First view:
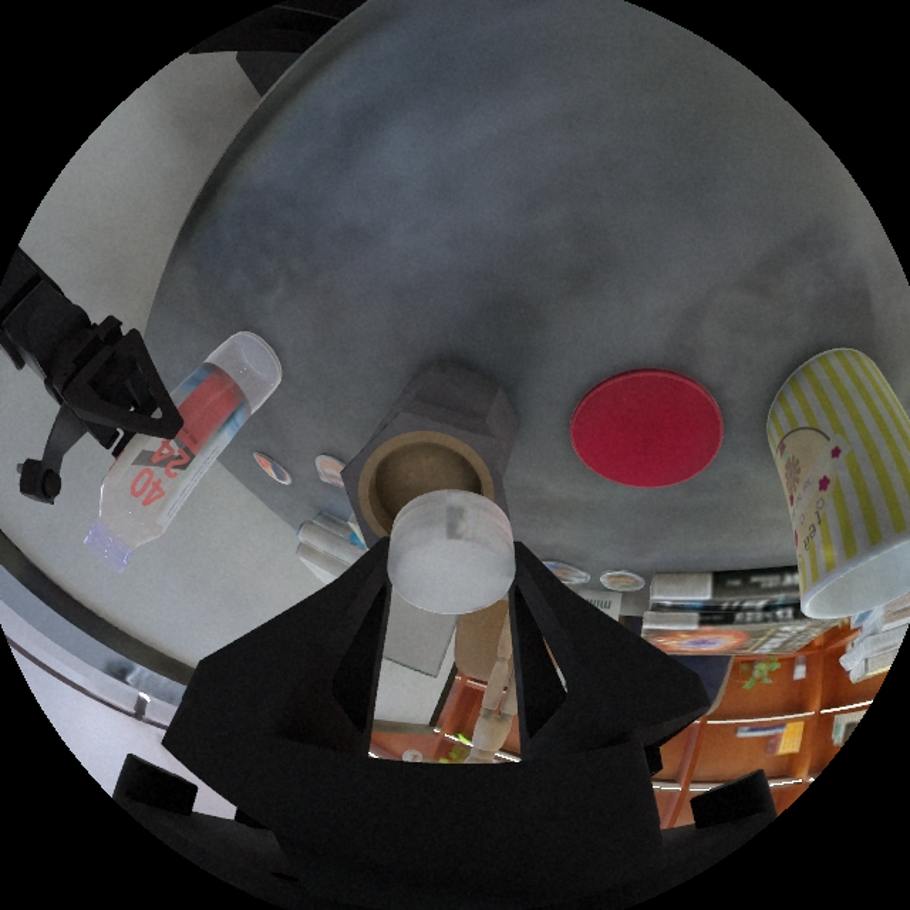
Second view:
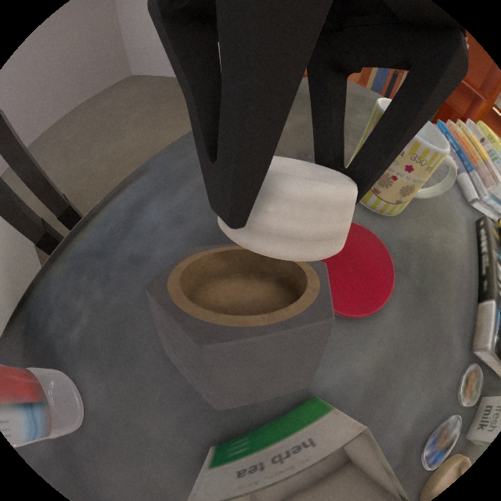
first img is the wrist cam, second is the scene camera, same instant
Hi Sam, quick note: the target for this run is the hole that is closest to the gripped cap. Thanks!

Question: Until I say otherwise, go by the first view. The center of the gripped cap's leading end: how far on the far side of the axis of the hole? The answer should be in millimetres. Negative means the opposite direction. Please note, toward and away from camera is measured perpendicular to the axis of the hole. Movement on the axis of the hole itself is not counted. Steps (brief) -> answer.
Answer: The first view: leading end at (451, 537), hole at (425, 498)
The second view: leading end at (282, 226), hole at (243, 274)
Let g be the gap along the axis, d the offset away from the first view's camera, and s the offset to the right in the first view
s ≈ 11.3 mm
In the first view it looks 11.5 mm out along the axis: 0.41 g + 0.91 d - 0.09 s = 11.5
In the second view it looks 15.5 mm out along the axis: 0.87 g - 0.45 d + 0.21 s = 15.5
Solving: g = 18.0 mm, d = 5.6 mm
=> 5.6
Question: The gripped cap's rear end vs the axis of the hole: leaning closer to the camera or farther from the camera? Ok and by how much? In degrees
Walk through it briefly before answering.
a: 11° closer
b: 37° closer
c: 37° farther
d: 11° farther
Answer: Leading end at (451, 537)
20 mm back along its center line: (451, 579)
If it were straight, that would be at (451, 570)
The difference has a component of 9.7 px farther from the camera
At about 2.61 px/mm, that's 9.7 / 2.61 = 3.7 mm
Its rear end leans asin(3.7 / 20) = 11° that way, so its leading end points closer to the camera
=> d
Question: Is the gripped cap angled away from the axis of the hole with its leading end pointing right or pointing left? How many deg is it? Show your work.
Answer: Leading end at (451, 537)
20 mm back along its center line: (451, 579)
If it were straight, that would be at (451, 570)
The difference has a component of 1.2 px right
At about 3.31 px/mm, that's 1.2 / 3.31 = 0.4 mm
Its rear end leans asin(0.4 / 20) = 1° that way, so its leading end points left
=> Left, 1°
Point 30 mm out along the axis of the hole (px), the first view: (417, 537)
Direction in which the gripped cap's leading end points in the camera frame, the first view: [0.00, -0.45, 0.89]
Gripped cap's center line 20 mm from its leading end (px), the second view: (293, 166)
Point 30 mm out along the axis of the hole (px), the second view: (243, 189)
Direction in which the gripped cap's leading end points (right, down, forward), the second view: [-0.11, 0.84, 0.53]
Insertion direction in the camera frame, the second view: [-0.01, 0.92, 0.39]
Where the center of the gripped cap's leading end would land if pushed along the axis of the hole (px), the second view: (278, 274)
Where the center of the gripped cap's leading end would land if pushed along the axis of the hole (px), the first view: (452, 514)
